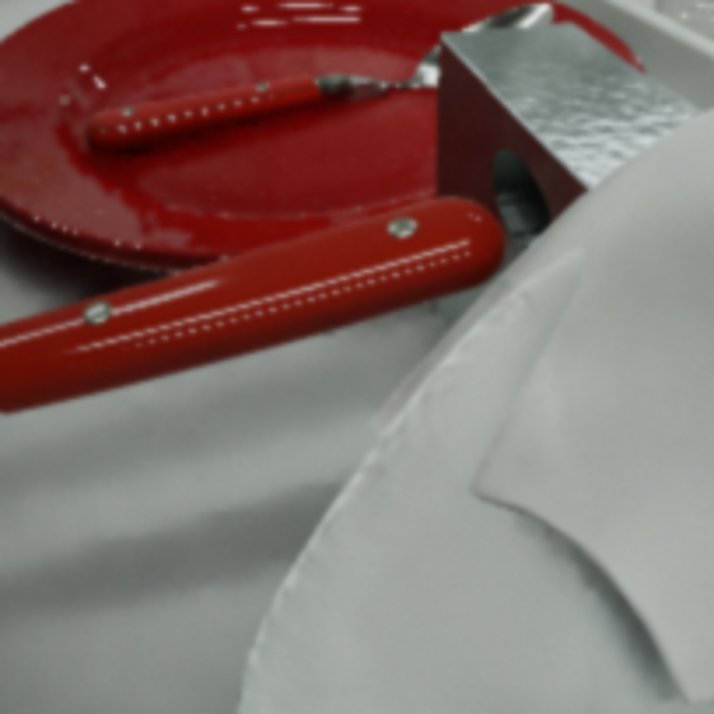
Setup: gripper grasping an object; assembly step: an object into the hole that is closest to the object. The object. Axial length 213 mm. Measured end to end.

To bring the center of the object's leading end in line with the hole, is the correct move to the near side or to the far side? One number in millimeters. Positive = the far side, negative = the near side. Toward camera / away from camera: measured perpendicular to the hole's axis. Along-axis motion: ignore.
1.5

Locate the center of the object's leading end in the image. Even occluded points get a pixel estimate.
[500, 229]

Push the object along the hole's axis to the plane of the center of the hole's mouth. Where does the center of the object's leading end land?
[528, 222]

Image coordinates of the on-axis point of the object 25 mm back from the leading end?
[359, 270]

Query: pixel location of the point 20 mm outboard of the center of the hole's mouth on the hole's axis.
[411, 225]

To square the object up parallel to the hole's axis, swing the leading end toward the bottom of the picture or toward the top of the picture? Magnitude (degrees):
4° down

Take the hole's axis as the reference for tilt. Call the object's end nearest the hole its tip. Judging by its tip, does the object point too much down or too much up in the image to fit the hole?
up

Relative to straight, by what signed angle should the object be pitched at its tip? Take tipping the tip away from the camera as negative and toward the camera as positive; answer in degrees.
-3°

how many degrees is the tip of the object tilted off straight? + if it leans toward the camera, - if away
+3°

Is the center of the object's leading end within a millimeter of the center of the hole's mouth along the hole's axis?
no

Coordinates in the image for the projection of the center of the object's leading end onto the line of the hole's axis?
[492, 209]

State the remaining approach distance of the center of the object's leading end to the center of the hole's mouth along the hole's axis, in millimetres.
5.3 mm

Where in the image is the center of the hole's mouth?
[520, 203]
